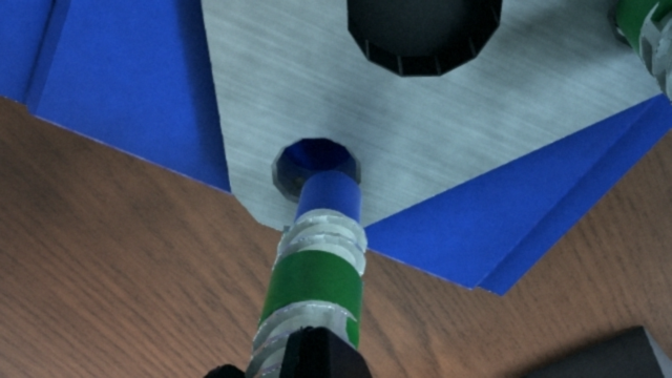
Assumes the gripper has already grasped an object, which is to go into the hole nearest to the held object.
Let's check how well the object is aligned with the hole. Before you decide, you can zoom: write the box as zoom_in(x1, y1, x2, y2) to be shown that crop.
zoom_in(150, 18, 510, 378)
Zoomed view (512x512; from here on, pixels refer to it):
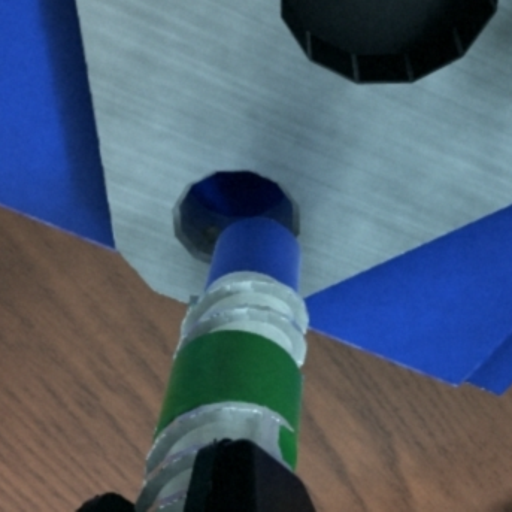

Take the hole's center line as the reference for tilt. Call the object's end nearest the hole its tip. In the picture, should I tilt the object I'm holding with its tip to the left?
Yes

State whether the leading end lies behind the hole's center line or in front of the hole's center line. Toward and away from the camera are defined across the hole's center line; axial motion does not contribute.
behind

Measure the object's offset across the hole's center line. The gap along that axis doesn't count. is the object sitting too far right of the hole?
yes

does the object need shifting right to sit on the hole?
no

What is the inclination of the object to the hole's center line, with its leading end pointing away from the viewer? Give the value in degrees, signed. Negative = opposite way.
7

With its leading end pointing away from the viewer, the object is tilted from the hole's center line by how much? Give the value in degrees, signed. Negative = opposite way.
7

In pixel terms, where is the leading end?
(259, 246)

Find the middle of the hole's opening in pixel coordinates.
(236, 221)

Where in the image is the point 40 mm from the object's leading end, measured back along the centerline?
(235, 386)

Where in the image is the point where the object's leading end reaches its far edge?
(257, 279)

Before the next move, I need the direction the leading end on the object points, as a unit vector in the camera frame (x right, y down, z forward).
[0.08, -0.52, 0.85]

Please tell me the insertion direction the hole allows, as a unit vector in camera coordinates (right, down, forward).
[0.01, -0.63, 0.78]

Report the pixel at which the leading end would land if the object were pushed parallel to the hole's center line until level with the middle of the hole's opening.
(259, 237)
